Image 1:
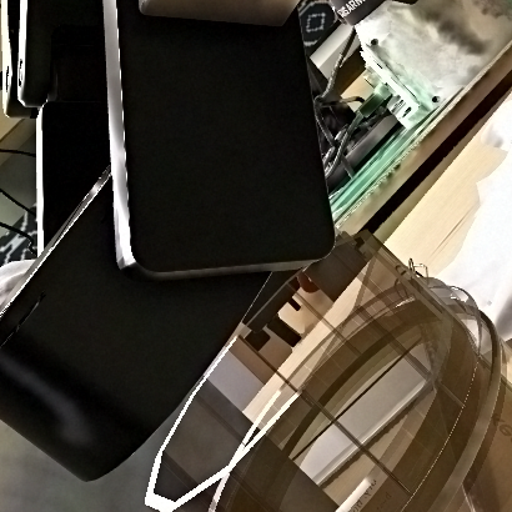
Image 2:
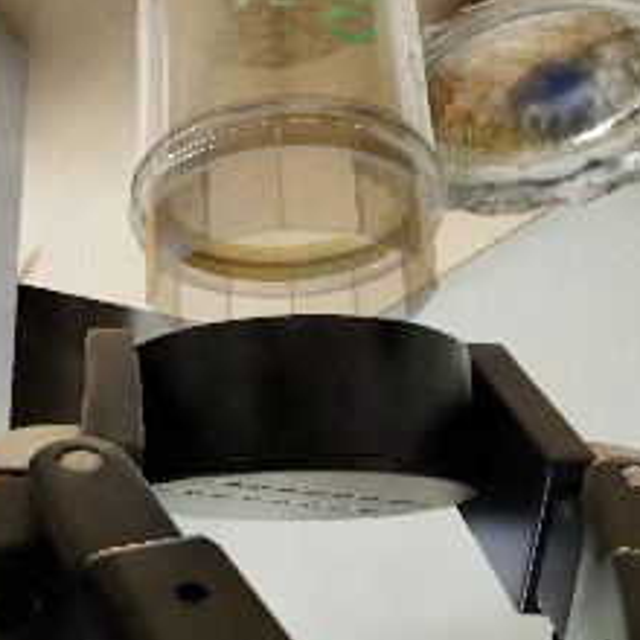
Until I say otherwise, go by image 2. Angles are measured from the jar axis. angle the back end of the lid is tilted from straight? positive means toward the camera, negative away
-8°

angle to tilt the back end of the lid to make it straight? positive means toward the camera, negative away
+8°

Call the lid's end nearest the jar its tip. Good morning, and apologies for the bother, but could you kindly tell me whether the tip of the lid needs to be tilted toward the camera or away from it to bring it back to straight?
Away
